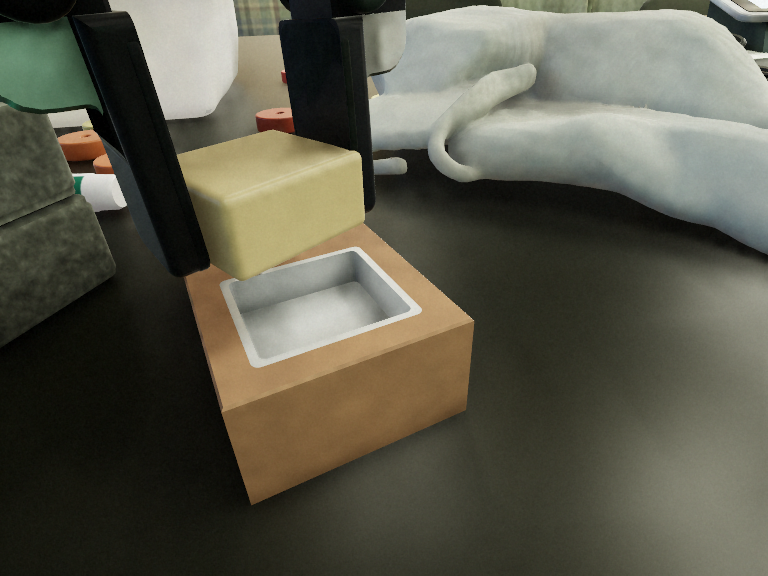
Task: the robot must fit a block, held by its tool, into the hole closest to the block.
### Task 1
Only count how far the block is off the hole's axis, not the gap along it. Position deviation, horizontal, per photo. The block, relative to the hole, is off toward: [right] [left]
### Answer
Left
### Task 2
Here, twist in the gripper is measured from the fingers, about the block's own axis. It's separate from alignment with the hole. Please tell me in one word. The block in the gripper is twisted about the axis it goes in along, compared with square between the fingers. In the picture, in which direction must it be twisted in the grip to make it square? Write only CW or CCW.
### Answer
CW
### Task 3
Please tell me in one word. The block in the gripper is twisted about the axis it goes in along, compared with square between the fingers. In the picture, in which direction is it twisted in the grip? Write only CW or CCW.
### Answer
CCW
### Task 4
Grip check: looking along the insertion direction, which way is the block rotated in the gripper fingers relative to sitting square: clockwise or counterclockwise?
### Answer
Counterclockwise
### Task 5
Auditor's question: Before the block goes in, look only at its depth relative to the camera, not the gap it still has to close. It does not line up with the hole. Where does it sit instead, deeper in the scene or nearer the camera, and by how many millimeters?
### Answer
Deeper in the scene, 5.1 mm
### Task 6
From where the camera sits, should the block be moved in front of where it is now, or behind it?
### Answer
in front
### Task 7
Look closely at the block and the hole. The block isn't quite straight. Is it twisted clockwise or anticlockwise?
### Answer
anticlockwise
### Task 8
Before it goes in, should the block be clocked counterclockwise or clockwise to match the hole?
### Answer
clockwise
